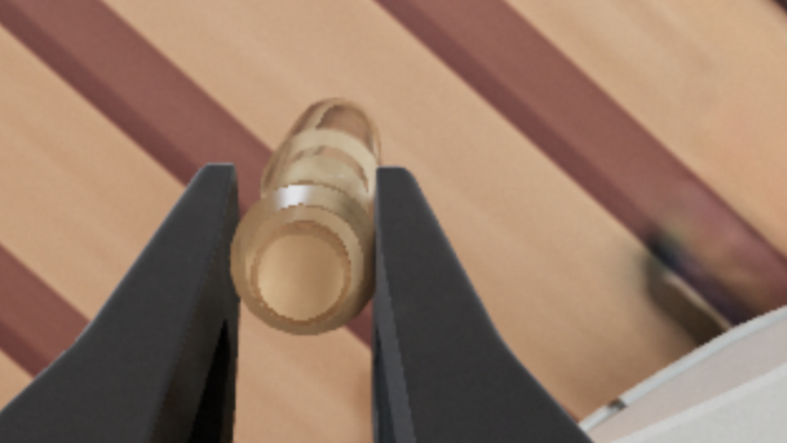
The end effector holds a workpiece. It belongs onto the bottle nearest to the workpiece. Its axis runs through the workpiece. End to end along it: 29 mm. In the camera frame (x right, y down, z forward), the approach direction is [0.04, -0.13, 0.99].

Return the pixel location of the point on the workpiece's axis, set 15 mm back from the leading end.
(304, 261)
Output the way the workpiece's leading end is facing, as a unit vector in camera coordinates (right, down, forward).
[0.01, -0.02, 1.00]
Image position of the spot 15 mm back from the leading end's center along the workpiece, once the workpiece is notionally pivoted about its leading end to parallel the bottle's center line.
(299, 279)
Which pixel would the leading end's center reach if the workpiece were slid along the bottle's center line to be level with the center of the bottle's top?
(310, 244)
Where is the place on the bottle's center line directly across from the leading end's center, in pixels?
(317, 210)
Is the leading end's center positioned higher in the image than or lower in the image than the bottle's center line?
Lower
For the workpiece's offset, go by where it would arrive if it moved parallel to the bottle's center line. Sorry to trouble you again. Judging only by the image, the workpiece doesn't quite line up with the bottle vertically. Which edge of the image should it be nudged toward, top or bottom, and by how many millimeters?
Top, 4.0 mm
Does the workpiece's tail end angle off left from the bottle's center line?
No
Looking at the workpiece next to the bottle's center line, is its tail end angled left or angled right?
Right
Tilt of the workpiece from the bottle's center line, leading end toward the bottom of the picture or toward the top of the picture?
Down
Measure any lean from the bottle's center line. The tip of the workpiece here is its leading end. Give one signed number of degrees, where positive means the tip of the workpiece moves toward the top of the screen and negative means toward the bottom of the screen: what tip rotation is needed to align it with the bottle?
6
